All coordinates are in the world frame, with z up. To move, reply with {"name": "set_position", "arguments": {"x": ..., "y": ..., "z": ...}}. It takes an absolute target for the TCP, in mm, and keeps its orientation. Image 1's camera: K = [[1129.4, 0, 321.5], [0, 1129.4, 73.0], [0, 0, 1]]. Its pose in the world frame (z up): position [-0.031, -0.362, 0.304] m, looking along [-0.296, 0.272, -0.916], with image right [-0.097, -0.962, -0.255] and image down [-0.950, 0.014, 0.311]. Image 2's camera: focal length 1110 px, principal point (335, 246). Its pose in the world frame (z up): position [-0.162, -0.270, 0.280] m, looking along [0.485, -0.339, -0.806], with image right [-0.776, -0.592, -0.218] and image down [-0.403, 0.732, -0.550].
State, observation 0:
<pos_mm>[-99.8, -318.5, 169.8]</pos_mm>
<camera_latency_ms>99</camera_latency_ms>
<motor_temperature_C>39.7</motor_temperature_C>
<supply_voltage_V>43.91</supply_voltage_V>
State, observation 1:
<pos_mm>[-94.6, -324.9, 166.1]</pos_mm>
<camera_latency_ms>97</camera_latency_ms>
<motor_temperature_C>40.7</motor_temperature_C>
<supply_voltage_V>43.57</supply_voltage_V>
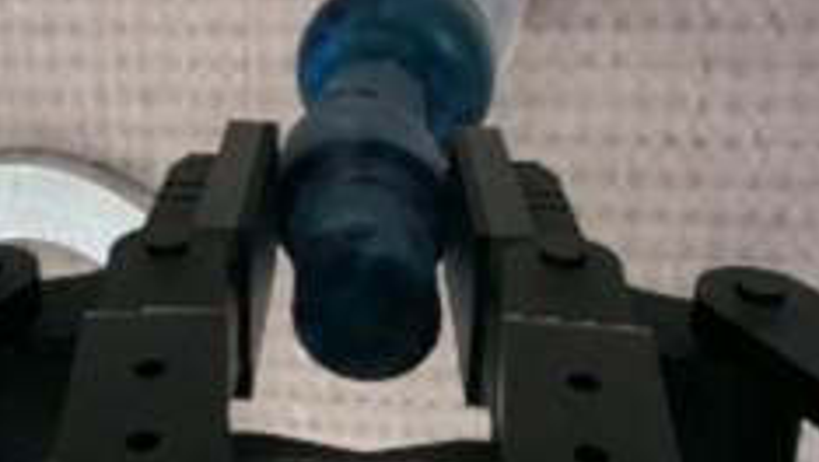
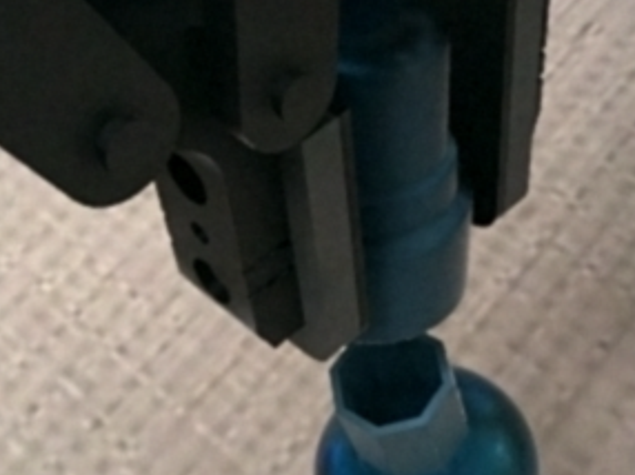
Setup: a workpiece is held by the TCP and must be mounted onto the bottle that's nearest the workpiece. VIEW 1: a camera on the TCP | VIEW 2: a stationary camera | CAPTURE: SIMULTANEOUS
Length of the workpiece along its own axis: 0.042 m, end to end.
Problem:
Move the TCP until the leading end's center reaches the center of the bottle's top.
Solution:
{"name": "set_position", "arguments": {"x": -96.9, "y": -319.4, "z": 148.4}}
